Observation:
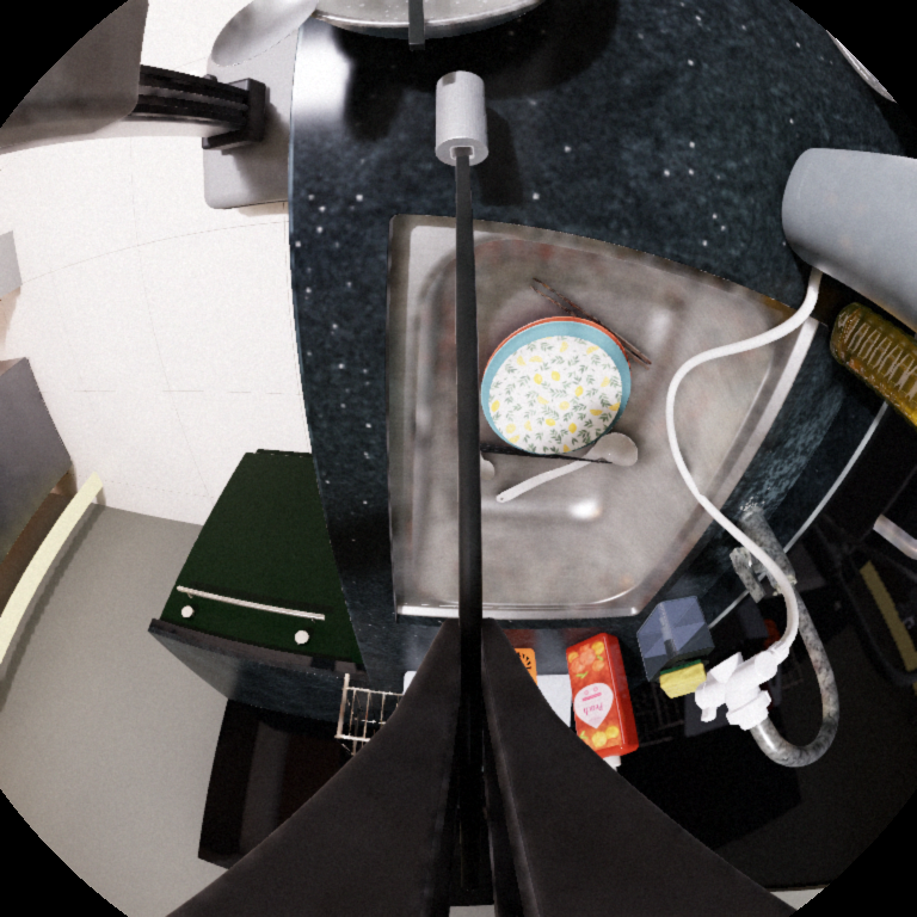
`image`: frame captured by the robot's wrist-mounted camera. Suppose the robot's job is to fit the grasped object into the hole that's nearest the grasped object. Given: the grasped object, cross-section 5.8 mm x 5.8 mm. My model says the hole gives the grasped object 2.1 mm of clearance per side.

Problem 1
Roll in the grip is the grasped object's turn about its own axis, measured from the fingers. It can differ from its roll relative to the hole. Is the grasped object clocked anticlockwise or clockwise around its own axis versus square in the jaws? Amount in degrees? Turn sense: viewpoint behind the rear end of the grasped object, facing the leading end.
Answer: Hard to tell from this view: somewhere between 29.0° clockwise and 12.0° anticlockwise. A closer look or another angle would help.
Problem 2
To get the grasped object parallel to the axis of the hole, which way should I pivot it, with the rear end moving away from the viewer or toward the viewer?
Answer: away
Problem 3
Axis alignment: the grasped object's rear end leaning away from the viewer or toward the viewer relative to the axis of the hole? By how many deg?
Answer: 29.7° toward
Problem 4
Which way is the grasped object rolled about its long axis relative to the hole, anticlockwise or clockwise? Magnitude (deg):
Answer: Can't tell exactly from this view: somewhere between 28.0° clockwise and 14.0° anticlockwise. A closer look or another angle would help.
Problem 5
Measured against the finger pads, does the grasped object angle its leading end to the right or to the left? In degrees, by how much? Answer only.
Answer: 0.2° right
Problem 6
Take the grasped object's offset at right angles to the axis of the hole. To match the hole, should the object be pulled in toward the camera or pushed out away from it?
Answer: Pushed out
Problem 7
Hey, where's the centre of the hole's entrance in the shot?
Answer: (462, 152)
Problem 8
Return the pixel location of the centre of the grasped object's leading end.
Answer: (462, 160)
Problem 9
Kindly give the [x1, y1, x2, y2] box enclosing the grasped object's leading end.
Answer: [455, 154, 469, 166]
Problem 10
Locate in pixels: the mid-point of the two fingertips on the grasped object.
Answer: (470, 636)
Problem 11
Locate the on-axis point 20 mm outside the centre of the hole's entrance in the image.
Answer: (462, 184)
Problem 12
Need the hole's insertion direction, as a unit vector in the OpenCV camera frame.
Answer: [-0.01, -0.99, -0.12]
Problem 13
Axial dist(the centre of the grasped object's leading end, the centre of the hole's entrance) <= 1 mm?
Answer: no
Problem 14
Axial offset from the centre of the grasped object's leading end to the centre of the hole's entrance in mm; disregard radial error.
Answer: 12.4 mm
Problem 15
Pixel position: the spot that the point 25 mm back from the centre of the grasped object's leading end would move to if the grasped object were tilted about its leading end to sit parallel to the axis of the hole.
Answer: (463, 204)
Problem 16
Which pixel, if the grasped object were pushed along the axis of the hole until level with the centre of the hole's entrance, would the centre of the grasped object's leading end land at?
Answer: (462, 141)
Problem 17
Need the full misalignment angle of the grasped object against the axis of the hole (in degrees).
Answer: 29.7
